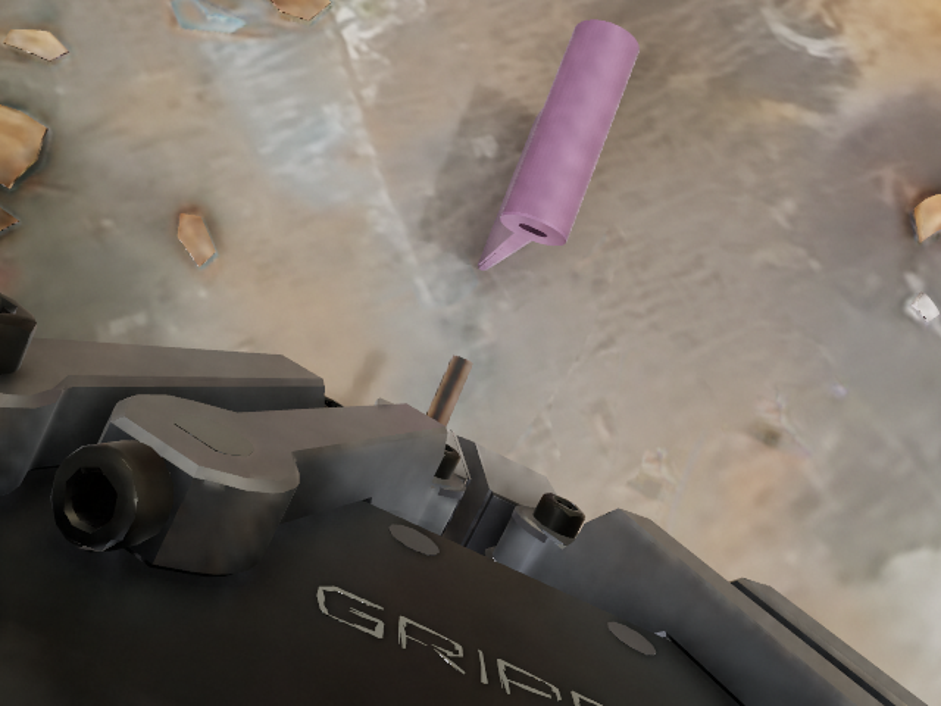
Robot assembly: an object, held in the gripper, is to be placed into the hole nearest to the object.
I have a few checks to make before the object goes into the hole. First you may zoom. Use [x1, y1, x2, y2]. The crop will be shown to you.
[340, 200, 680, 540]
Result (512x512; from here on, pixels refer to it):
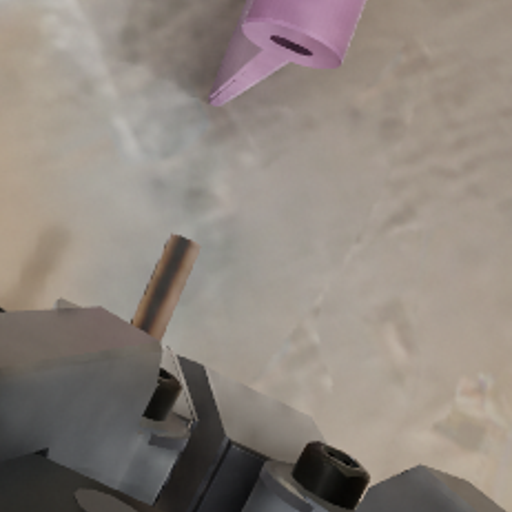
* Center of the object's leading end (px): (185, 239)
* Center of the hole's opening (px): (291, 46)
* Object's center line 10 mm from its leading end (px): (157, 307)
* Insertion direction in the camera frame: [0.36, -0.92, 0.14]
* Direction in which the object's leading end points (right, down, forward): [0.36, -0.86, 0.36]
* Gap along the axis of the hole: 30 mm
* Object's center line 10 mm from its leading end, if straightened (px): (157, 311)
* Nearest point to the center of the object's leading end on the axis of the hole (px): (211, 251)
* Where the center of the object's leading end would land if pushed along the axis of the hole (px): (266, 32)

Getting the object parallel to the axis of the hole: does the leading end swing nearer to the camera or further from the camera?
Nearer

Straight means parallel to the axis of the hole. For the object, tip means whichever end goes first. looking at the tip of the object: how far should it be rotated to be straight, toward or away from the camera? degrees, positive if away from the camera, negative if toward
-13°

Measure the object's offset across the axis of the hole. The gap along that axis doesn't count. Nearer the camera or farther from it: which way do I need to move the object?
Farther from it.

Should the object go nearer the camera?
No
